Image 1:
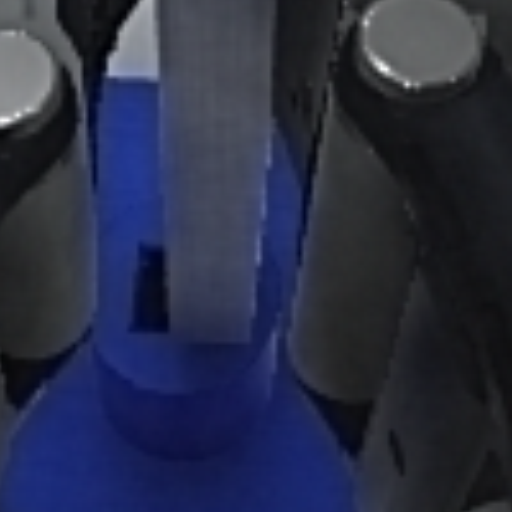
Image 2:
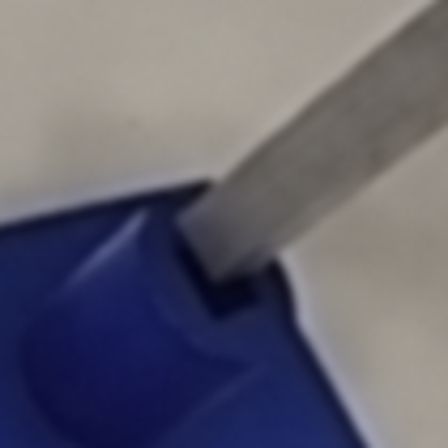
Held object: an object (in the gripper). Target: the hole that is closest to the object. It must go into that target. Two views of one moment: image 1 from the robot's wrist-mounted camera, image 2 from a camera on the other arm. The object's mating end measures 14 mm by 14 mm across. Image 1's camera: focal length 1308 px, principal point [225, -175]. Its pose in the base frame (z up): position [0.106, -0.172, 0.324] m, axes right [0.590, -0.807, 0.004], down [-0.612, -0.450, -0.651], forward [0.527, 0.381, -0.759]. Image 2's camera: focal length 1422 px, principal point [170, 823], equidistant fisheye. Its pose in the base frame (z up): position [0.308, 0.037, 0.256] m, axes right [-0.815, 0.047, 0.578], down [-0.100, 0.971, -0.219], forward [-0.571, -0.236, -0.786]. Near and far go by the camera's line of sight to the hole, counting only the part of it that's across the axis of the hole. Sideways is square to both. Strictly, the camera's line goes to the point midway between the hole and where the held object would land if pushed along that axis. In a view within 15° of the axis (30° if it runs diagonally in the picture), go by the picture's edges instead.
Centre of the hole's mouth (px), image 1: [179, 289]
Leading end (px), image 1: [211, 302]
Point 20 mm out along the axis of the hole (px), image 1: [177, 243]
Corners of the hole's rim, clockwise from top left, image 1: [141, 246], [224, 250], [220, 335], [133, 330]
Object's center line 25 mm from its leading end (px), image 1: [213, 249]
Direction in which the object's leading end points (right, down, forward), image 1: [-0.02, 0.63, 0.78]
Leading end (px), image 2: [216, 245]
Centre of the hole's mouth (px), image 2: [221, 276]
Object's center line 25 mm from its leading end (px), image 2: [307, 170]
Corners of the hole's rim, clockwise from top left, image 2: [172, 248], [227, 234], [267, 304], [214, 320]
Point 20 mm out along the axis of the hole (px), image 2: [292, 220]
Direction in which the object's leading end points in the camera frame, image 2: [-0.59, 0.25, 0.77]
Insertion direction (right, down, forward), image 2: [-0.58, 0.22, 0.79]
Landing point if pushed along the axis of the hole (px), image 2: [213, 247]
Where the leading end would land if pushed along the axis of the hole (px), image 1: [211, 304]

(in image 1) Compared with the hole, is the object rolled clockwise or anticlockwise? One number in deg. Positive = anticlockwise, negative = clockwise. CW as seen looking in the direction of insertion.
1

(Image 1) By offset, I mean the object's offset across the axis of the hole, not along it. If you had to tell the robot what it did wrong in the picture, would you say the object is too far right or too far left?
I'd say it's too far right.

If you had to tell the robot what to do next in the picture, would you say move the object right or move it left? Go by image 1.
I'd say move it left.

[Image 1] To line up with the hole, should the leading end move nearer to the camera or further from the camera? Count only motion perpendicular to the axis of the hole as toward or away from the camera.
Further

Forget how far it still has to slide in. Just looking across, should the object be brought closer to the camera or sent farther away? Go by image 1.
farther away

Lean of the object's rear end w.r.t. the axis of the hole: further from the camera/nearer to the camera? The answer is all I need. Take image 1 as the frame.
Nearer
